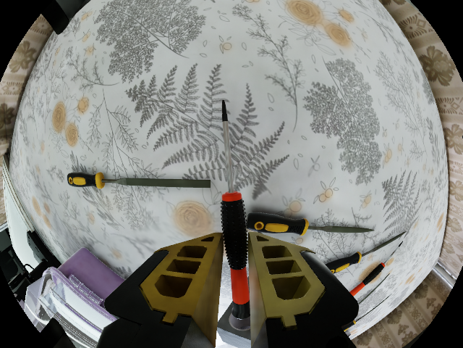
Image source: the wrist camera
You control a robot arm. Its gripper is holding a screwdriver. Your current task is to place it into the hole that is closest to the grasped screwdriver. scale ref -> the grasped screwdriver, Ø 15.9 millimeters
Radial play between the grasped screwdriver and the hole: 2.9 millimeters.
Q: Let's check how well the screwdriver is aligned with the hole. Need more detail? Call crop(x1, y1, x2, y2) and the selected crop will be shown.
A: crop(200, 248, 300, 348)
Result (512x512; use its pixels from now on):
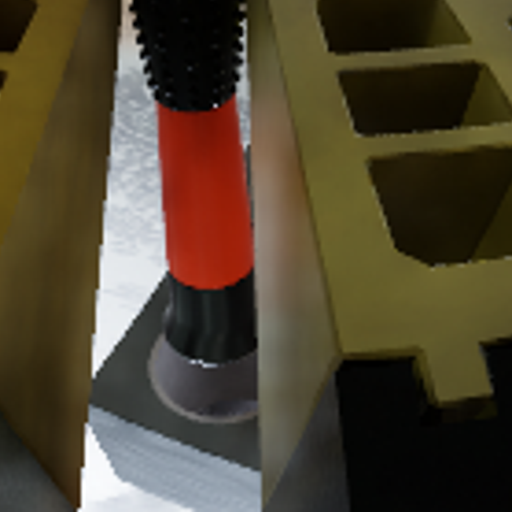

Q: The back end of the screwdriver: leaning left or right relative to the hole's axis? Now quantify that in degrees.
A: 2° right

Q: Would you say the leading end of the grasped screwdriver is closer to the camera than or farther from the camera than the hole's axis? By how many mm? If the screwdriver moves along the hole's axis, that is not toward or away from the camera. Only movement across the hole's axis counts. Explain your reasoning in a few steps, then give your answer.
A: Leading end at (217, 330), hole at (222, 362)
Gap along the axis ≈ 15.5 mm
Pushed straight in, it lands at (224, 371)
Its miss has a component of 9.6 px closer to the camera
Scale that way ≈ 4.97 px/mm
Offset = 9.6 / 4.97 = 1.9 mm
Final answer: 1.9 mm closer

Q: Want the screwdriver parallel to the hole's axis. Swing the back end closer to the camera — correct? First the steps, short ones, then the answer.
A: If it were straight, the screwdriver would be seen about 29° from end-on
It's seen about 38° from end-on
Its back end leans 38 - 29 = 9° farther from the camera, so its leading end points closer to the camera
Final answer: Yes
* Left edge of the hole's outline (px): (155, 371)
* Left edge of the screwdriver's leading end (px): (163, 336)
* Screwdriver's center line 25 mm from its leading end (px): (207, 220)
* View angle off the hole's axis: 27°
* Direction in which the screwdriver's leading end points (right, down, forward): [0.09, 0.99, 0.09]
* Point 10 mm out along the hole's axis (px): (218, 335)
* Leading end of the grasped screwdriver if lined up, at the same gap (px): (215, 319)
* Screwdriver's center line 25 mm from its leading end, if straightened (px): (203, 243)
